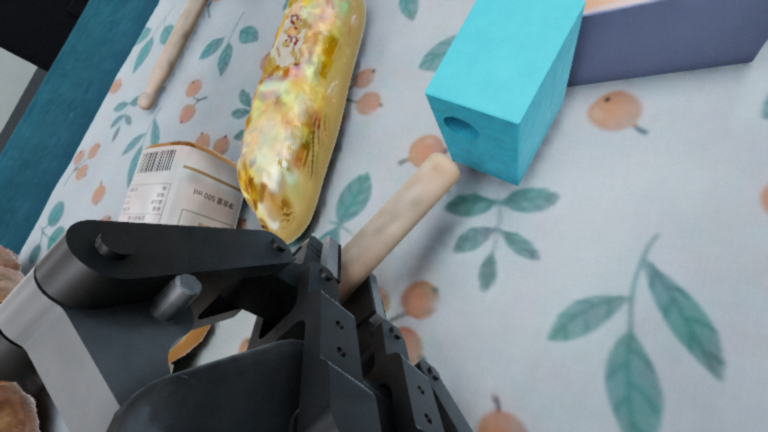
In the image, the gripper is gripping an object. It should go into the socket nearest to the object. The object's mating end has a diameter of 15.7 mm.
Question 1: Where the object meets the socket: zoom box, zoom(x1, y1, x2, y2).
zoom(350, 60, 570, 280)
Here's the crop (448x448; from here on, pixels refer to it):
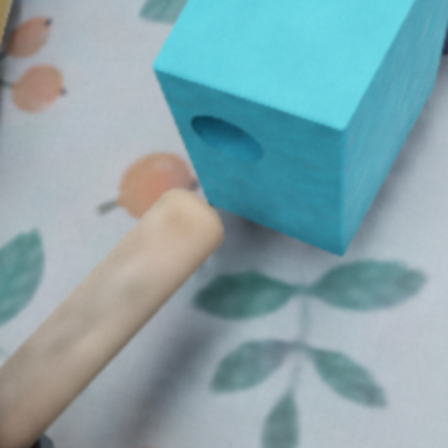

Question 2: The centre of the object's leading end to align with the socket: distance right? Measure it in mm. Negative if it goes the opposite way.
-3

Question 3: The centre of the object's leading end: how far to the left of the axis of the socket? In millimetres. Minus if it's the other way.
-3

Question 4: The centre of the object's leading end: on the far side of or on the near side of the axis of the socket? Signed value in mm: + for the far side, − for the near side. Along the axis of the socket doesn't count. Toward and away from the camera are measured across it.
-4

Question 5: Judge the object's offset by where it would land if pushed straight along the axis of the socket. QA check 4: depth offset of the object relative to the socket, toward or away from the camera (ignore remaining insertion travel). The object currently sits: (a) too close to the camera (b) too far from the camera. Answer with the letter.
a

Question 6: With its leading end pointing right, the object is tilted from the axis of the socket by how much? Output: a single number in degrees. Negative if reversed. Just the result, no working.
14

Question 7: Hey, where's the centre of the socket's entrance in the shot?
(227, 139)

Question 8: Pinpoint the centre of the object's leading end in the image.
(205, 205)

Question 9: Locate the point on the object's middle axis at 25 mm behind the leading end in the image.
(124, 291)

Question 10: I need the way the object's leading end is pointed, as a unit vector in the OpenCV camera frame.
[0.69, -0.73, 0.05]

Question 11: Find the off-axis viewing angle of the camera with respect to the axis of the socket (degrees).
69

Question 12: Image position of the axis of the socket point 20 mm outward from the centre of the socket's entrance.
(182, 218)

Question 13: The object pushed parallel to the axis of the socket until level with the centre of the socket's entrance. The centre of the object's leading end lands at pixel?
(242, 138)
